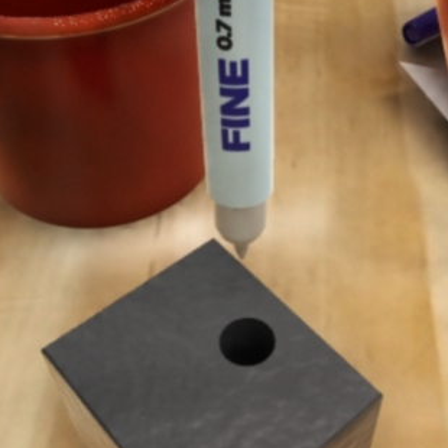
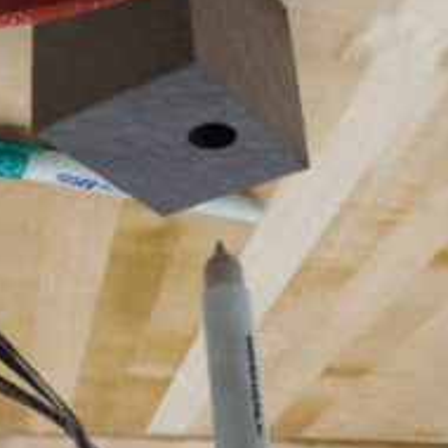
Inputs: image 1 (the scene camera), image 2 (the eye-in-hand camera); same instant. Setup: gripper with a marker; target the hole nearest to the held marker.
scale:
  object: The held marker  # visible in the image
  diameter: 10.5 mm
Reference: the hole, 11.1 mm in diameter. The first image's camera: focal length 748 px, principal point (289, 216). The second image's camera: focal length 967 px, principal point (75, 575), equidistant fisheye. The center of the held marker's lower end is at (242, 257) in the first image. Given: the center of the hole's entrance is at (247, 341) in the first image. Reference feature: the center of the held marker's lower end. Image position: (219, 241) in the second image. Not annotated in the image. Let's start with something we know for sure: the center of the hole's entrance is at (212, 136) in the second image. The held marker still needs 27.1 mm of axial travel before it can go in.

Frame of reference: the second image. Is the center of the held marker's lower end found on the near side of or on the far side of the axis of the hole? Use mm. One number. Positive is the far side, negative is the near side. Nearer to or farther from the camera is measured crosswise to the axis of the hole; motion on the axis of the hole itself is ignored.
0.2
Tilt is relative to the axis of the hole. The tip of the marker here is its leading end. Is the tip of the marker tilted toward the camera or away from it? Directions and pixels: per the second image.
away
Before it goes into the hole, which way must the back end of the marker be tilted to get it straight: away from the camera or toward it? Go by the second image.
The back end must be tilted 10° away from the camera.
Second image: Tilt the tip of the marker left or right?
Right
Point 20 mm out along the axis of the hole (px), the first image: (244, 281)
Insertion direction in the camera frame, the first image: [-0.02, 0.66, 0.75]
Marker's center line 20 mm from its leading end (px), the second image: (228, 319)
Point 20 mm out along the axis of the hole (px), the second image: (218, 212)
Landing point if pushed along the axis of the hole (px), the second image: (210, 137)
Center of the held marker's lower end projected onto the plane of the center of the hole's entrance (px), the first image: (245, 342)
